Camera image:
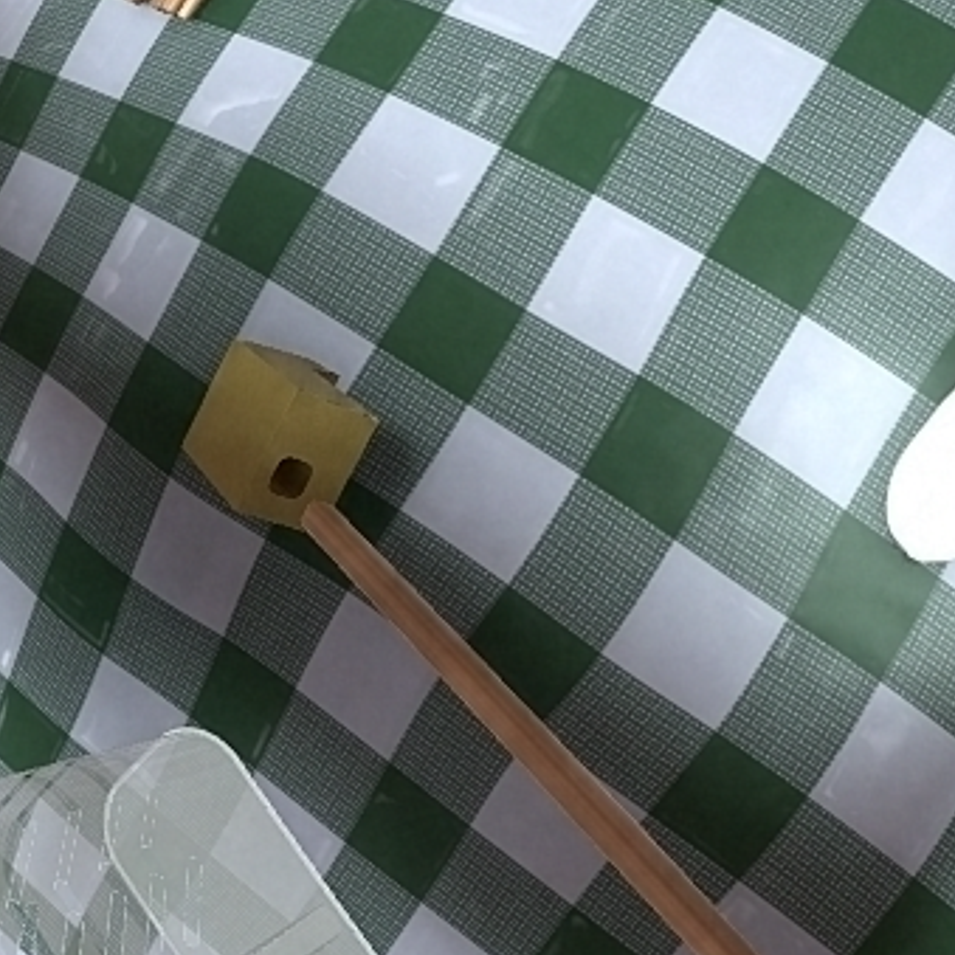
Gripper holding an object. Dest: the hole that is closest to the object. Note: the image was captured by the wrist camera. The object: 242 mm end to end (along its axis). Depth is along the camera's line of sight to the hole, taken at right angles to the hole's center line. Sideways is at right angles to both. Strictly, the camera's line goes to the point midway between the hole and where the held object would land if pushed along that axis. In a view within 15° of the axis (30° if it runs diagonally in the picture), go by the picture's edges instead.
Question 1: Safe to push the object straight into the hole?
No. Swing the object's rear end 12.4° nearer to the camera, pivoting on its leading end. Shift the object 1 mm to the right and 4 mm further from the camera. Then slide it straight in.
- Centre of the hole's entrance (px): [290, 478]
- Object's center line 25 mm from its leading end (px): [384, 586]
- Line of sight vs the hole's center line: 32.8°
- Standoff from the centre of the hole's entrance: 21 mm
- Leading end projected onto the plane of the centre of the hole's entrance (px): [275, 471]
